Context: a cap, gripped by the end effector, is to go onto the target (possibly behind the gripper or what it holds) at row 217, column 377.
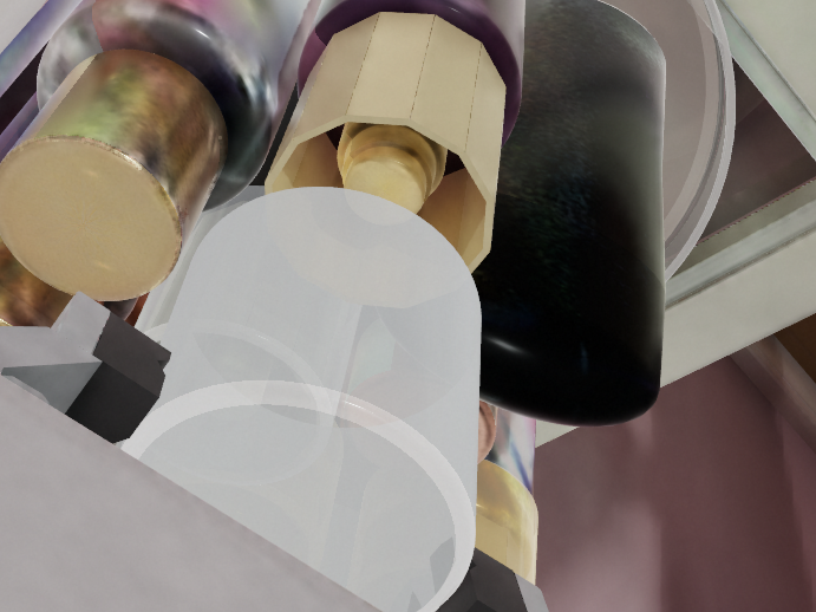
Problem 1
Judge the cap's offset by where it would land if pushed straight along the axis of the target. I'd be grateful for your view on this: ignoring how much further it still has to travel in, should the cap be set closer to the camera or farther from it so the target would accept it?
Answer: closer
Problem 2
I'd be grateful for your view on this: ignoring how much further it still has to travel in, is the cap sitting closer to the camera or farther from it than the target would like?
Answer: farther
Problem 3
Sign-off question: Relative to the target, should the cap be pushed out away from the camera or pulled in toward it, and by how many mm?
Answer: In toward the camera, 1 mm
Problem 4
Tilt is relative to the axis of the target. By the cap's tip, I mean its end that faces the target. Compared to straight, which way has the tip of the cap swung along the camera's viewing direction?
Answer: Away from the camera
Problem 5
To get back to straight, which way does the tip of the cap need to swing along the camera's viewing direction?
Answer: Toward the camera
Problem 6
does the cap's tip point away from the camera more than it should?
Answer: yes
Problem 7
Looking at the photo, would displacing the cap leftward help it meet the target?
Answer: No
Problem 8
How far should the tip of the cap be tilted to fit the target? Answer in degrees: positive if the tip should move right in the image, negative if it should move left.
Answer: +2°
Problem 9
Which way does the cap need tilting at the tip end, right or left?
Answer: Right
